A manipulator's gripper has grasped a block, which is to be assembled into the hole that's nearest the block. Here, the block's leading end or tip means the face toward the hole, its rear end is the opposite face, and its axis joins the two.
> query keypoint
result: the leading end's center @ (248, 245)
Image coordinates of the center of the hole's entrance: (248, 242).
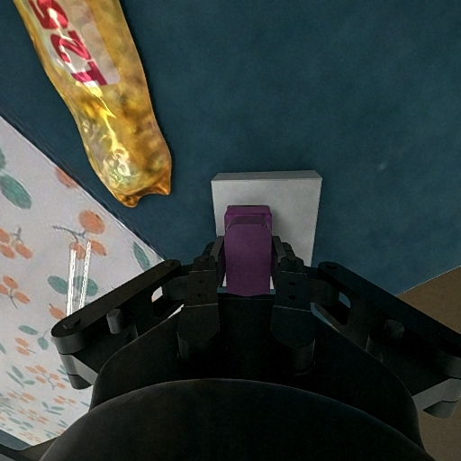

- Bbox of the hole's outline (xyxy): [226, 204, 270, 275]
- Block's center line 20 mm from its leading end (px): (248, 257)
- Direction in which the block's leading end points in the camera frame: [0.08, -0.33, 0.94]
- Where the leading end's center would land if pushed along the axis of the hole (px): (248, 242)
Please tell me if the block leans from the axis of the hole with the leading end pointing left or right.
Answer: Left
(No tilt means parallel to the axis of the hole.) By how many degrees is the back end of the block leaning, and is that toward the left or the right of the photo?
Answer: 4°, toward the right.
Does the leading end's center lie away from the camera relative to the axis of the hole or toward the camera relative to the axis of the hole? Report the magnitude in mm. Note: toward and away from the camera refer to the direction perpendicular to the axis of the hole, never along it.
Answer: 0 mm
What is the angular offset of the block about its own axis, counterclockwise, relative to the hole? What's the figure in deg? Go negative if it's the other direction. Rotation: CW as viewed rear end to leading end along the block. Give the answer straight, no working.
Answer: -1
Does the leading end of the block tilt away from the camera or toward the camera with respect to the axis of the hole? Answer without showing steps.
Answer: Away
